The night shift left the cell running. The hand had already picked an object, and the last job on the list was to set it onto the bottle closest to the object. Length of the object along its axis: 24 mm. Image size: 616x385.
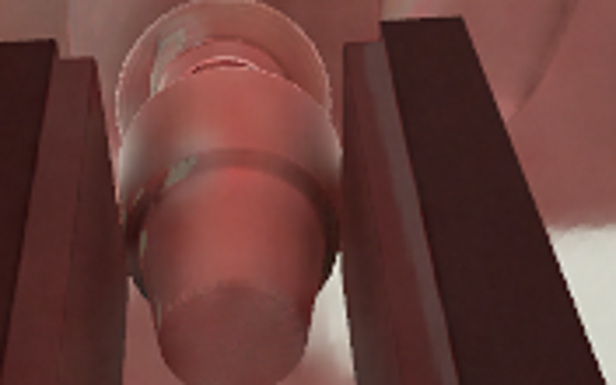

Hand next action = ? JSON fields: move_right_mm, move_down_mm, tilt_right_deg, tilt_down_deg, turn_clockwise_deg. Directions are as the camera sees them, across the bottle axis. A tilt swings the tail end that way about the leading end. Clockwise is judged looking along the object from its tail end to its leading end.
{"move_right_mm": -0.3, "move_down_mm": -0.3, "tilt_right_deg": 0, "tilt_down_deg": -21, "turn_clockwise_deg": 0}
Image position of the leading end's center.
(230, 165)
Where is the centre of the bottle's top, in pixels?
(225, 119)
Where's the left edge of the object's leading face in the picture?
(118, 166)
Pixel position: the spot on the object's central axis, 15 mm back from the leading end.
(232, 265)
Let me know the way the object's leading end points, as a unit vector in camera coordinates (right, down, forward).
[-0.07, -0.31, 0.95]
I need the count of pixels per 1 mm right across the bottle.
8.3
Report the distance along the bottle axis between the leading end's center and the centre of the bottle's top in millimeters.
Can't tell exactly from nearly end-on: probably 32 to 47 mm. A look from the side would help.
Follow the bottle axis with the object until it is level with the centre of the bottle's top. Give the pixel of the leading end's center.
(227, 122)
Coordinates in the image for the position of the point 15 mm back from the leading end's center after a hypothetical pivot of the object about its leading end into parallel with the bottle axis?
(232, 195)
